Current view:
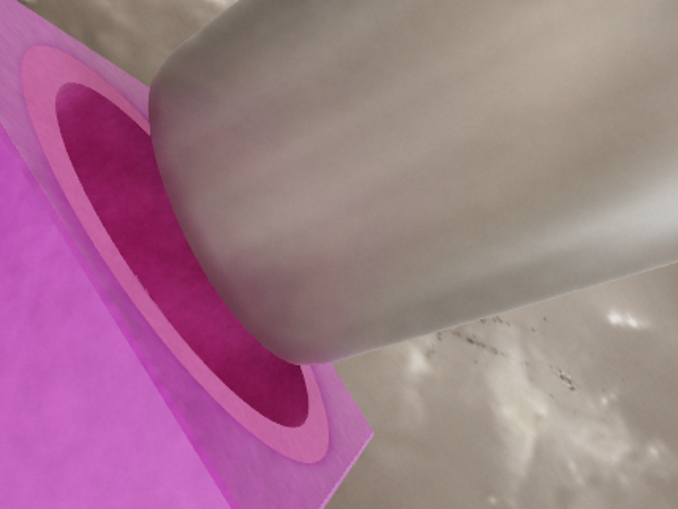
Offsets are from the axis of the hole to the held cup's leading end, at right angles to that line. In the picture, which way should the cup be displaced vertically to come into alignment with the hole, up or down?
Down

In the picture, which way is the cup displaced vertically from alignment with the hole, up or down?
Up

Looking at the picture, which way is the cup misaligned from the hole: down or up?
Up

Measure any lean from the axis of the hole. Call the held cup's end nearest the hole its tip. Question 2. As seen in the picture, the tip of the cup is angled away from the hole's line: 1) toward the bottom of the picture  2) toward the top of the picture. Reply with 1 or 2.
2

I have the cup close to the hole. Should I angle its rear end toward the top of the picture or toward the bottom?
Top

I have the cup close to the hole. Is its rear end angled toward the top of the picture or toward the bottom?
Bottom

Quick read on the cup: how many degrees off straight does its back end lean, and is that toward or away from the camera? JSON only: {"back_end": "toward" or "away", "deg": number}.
{"back_end": "toward", "deg": 11}

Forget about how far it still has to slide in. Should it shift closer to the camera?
Yes
